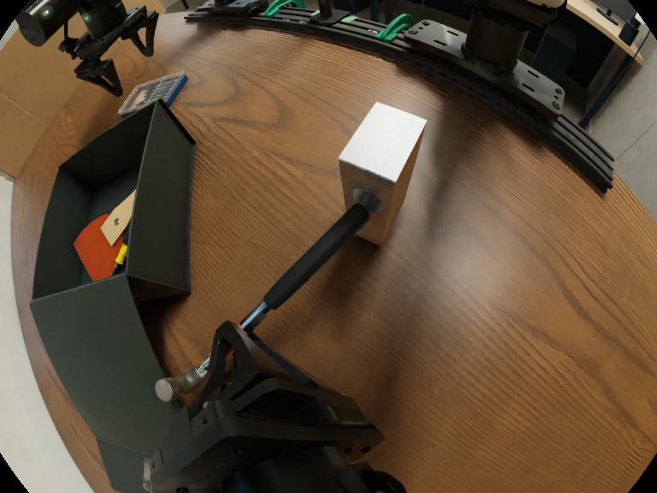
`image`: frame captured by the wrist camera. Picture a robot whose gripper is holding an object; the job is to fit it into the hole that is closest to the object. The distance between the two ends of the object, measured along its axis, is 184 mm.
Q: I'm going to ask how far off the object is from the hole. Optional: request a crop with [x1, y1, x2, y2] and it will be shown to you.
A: [260, 160, 420, 320]
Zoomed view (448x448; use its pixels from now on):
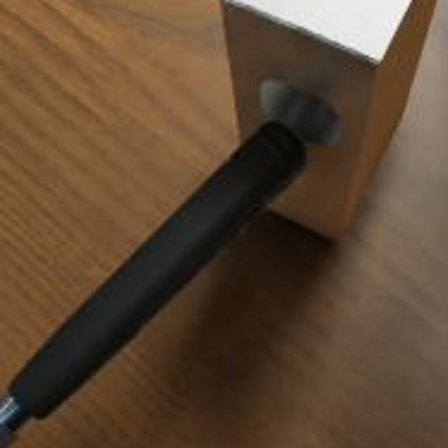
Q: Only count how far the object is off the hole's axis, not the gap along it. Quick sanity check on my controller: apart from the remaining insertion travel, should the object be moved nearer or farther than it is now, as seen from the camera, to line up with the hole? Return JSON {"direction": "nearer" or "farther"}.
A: {"direction": "nearer"}
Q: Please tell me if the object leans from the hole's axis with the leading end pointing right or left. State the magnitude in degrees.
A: 16 degrees right
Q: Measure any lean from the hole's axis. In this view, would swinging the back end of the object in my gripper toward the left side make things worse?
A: Yes
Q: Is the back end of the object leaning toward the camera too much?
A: No
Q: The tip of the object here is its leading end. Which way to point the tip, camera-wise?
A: Away from the camera.
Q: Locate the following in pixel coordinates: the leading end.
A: x=295, y=136
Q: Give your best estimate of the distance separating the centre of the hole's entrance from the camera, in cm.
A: 15.4 cm
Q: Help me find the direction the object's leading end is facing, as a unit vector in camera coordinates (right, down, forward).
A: [0.71, -0.70, -0.05]
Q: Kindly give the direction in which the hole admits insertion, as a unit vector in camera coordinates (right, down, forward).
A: [0.49, -0.85, 0.20]
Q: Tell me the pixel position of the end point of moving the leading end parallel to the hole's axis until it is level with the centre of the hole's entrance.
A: x=300, y=128
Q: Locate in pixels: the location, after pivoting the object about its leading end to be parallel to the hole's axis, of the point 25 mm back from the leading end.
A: x=239, y=236
